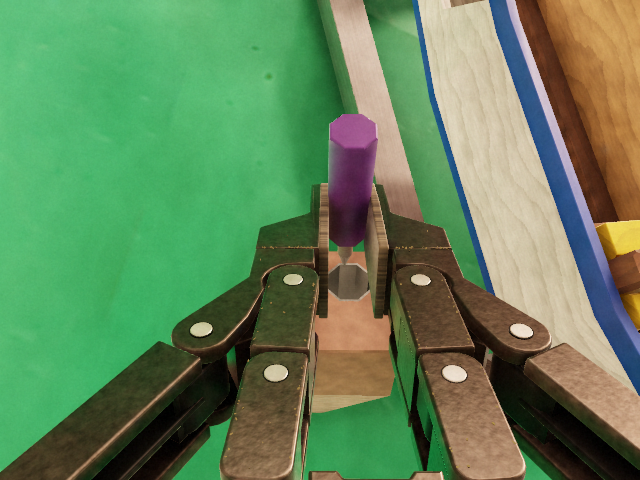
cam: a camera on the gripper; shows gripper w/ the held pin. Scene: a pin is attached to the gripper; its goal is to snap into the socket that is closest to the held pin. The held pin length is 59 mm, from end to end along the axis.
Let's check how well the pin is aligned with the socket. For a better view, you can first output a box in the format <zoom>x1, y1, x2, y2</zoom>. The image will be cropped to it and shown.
<zoom>240, 120, 430, 310</zoom>
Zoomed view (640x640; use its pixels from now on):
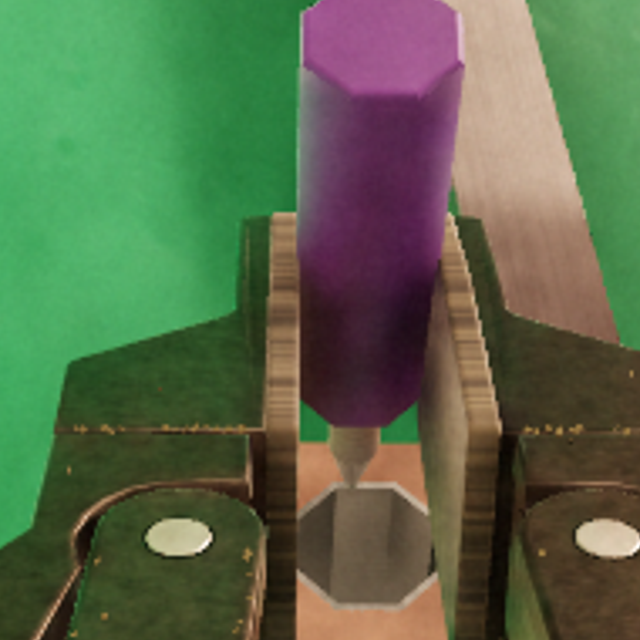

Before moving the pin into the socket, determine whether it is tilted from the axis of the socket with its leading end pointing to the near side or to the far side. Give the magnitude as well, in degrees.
5 degrees to the far side

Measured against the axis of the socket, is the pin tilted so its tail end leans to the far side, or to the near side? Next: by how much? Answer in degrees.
5 degrees to the near side

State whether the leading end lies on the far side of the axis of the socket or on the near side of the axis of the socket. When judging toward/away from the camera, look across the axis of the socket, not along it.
far side

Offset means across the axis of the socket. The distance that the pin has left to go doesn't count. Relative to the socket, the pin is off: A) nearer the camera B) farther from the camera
B
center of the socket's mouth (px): [366, 545]
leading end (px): [351, 477]
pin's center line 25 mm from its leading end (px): [362, 321]
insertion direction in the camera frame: [-0.01, 0.61, 0.79]
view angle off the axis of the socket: 34 degrees

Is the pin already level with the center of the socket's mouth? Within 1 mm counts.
yes
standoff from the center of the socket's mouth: 0 mm
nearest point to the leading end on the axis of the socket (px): [366, 542]
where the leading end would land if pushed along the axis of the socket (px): [351, 480]
